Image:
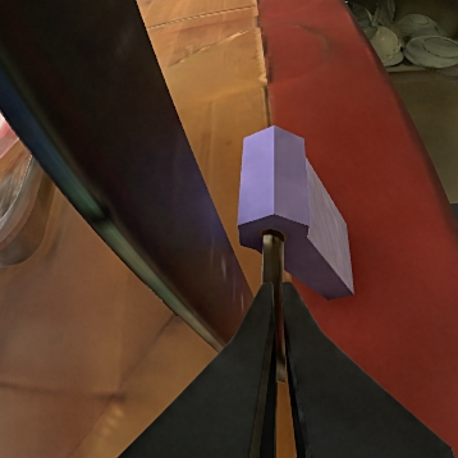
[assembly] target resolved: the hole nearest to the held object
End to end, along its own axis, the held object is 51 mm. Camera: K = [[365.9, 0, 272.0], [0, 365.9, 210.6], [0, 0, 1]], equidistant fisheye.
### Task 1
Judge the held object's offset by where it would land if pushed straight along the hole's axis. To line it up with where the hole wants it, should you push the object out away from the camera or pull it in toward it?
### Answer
Pull in
